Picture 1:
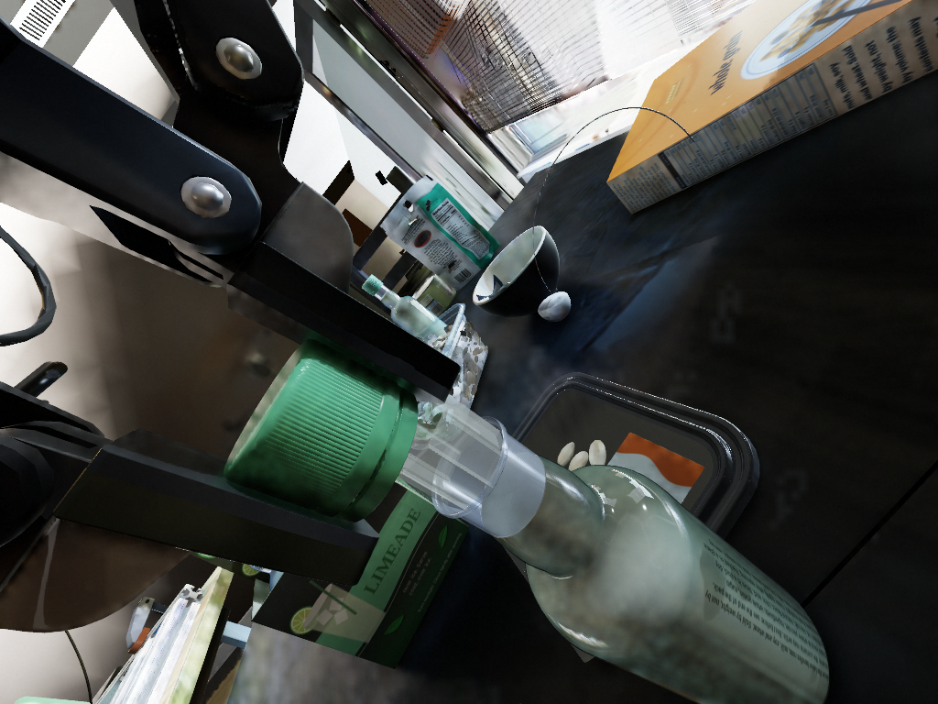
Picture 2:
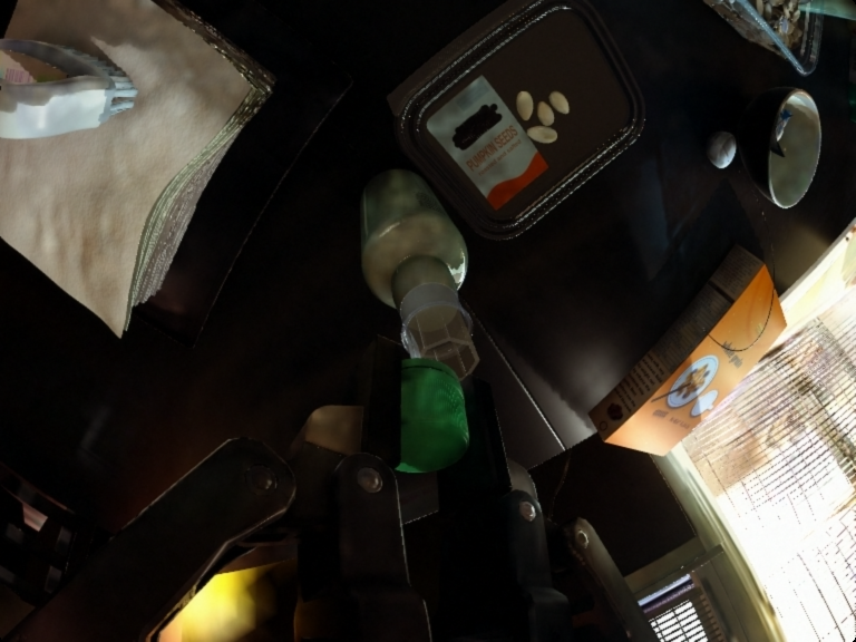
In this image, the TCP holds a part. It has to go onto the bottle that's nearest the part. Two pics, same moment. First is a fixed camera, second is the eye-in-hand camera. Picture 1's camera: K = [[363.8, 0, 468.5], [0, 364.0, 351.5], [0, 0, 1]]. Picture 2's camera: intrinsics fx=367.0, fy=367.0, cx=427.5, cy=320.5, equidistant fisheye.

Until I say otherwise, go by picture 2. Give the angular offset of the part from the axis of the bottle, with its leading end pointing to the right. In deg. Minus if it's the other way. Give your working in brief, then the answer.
Leading end at (417, 389)
20 mm back along its center line: (419, 446)
If it were straight, that would be at (429, 446)
The difference has a component of 8.9 px to the left
At about 3.96 px/mm, that's 8.9 / 3.96 = 2.2 mm
Its tail end leans asin(2.2 / 20) = 6° that way, so its leading end points to the right
So: 6

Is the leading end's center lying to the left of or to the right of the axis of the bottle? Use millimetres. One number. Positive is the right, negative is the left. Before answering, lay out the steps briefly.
Leading end at (417, 389), bottle at (447, 363)
Gap along the axis ≈ 7.3 mm
Pushed straight on, it lands at (413, 372)
Its miss has a component of 34.6 px to the left
Scale that way ≈ 3.3 px/mm
Offset = 34.6 / 3.3 = 10.5 mm
So: -10.5

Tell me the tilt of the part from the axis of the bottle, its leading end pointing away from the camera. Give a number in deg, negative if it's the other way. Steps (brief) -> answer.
Leading end at (417, 389)
20 mm back along its center line: (419, 446)
If it were straight, that would be at (429, 446)
The difference has a component of 1.2 px nearer to the camera
At about 2.17 px/mm, that's 1.2 / 2.17 = 0.6 mm
Its tail end leans asin(0.6 / 20) = 2° that way, so its leading end points further from the camera
So: 2
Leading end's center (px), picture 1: (378, 451)
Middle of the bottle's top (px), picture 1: (416, 430)
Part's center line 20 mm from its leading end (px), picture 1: (272, 405)
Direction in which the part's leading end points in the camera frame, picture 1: [0.75, 0.50, 0.44]
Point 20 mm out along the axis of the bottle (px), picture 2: (462, 414)
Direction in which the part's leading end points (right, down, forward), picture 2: [-0.06, -0.59, 0.81]
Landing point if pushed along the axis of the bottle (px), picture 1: (409, 470)
